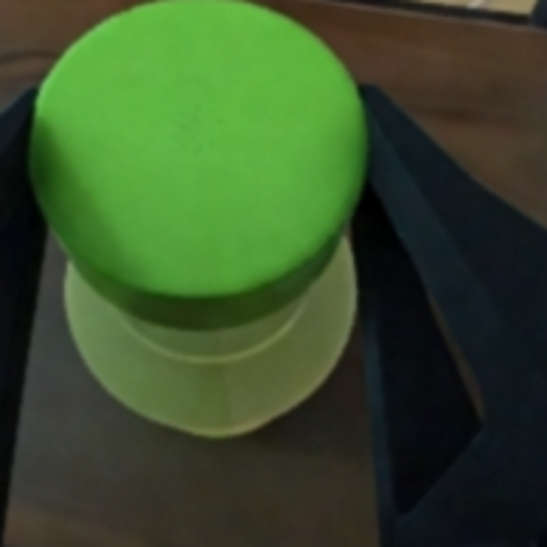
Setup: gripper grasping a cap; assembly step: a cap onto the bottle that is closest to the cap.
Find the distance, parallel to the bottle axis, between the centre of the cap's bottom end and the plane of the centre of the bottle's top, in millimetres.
Hard to tell when looking along the axis: roughly 11 to 27 mm. A look from the side would help.
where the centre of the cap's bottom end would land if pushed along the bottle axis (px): (204, 229)
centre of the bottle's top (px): (207, 252)
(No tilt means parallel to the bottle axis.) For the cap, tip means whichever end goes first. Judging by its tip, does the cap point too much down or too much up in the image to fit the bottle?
down
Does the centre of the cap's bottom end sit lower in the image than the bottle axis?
no
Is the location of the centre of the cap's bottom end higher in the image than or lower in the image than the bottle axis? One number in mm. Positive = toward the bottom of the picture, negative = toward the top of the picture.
-4.7
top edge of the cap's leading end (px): (201, 66)
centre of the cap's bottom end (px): (200, 190)
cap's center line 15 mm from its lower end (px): (198, 151)
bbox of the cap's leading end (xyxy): [54, 66, 347, 332]
